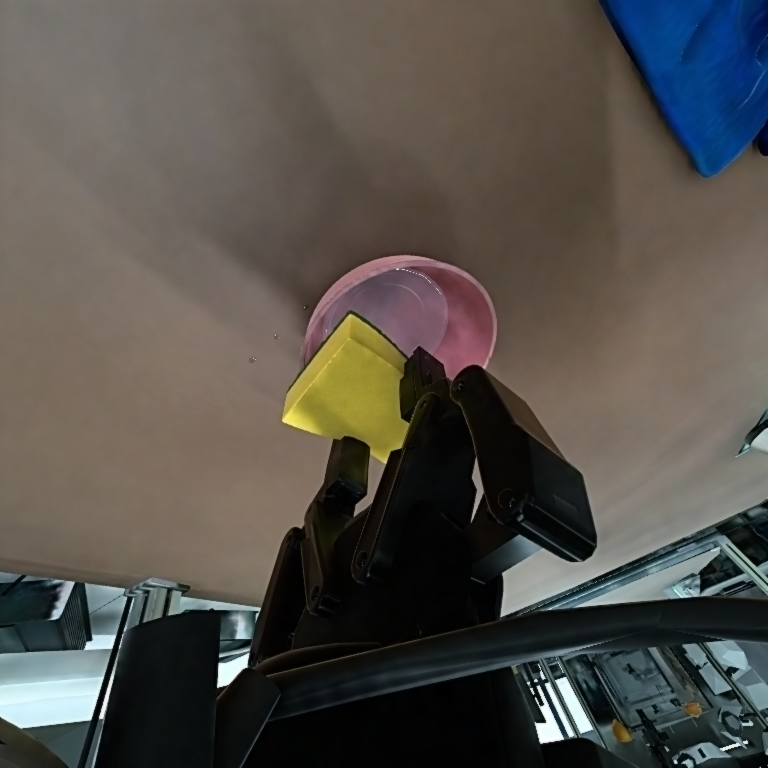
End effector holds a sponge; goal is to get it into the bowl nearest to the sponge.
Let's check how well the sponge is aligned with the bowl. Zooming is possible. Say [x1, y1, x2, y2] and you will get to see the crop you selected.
[130, 140, 550, 560]
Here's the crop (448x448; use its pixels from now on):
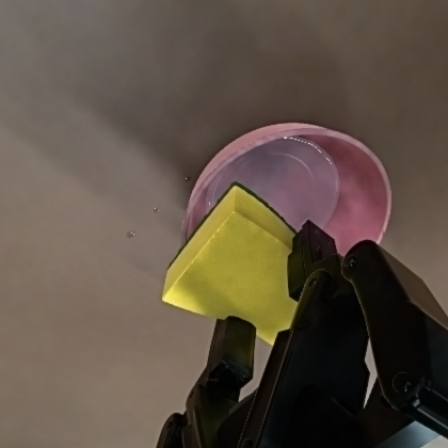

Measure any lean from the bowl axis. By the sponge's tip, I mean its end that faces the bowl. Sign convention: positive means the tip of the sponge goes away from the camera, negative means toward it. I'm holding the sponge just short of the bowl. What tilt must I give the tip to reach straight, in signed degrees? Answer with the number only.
-5

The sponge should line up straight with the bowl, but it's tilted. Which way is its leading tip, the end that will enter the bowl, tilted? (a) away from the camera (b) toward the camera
a

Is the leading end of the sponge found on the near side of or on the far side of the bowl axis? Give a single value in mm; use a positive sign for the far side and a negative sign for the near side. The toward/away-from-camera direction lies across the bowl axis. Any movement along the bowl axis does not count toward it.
3.3

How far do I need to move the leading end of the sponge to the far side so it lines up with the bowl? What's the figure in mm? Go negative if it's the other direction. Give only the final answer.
-3.3

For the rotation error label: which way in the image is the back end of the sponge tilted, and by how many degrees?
Left, 8°

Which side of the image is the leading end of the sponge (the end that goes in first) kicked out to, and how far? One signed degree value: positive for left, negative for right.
-8°

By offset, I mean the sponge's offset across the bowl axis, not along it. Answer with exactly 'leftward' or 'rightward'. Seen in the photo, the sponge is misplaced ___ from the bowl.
leftward

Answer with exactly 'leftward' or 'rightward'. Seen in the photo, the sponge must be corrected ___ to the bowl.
rightward
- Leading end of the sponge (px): (268, 264)
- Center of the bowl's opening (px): (291, 237)
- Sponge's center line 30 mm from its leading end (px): (273, 299)
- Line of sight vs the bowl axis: 41°
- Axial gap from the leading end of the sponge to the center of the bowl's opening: 11.0 mm
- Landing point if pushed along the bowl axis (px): (264, 253)
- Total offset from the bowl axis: 19.9 mm
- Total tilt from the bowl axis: 9°
